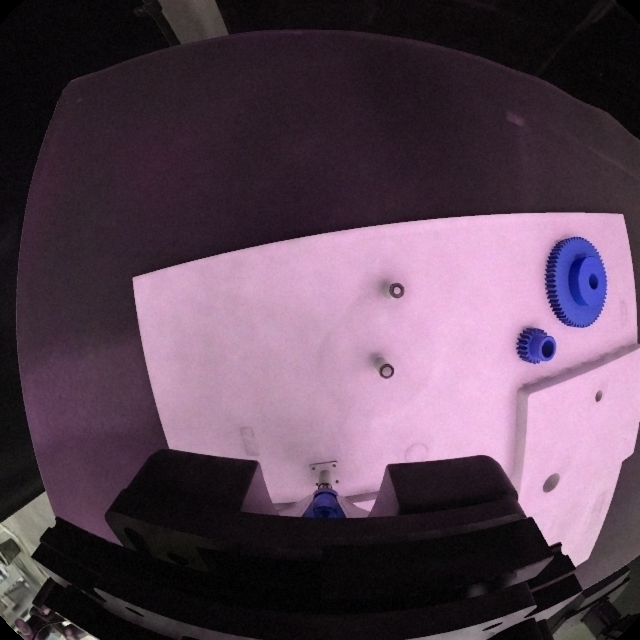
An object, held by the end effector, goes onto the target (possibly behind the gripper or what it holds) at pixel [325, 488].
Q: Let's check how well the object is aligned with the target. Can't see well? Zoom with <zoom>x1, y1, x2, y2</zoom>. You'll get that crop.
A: <zoom>270, 430, 370, 530</zoom>
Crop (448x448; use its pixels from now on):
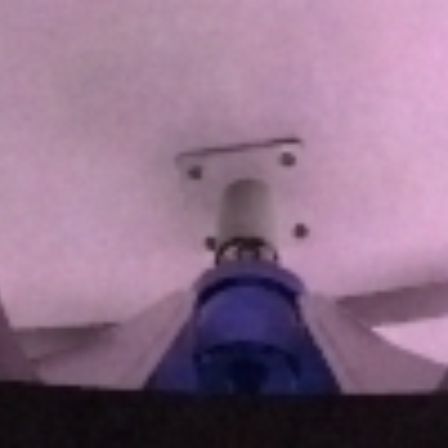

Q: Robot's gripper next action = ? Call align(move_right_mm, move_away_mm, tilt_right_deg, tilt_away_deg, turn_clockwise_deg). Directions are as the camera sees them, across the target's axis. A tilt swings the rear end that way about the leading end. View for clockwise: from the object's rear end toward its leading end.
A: align(-0.2, 2.3, 0, -4, 0)

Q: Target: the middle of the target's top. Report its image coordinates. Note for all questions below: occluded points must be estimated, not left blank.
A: (247, 264)

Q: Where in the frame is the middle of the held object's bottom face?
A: (248, 300)

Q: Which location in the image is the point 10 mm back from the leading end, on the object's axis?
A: (246, 355)

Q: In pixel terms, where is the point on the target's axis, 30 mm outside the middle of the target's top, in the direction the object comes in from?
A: (243, 414)

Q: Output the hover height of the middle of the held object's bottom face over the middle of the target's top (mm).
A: 11.1

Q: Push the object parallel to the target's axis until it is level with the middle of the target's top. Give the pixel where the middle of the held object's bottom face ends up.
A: (249, 250)

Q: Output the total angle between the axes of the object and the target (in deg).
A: 4
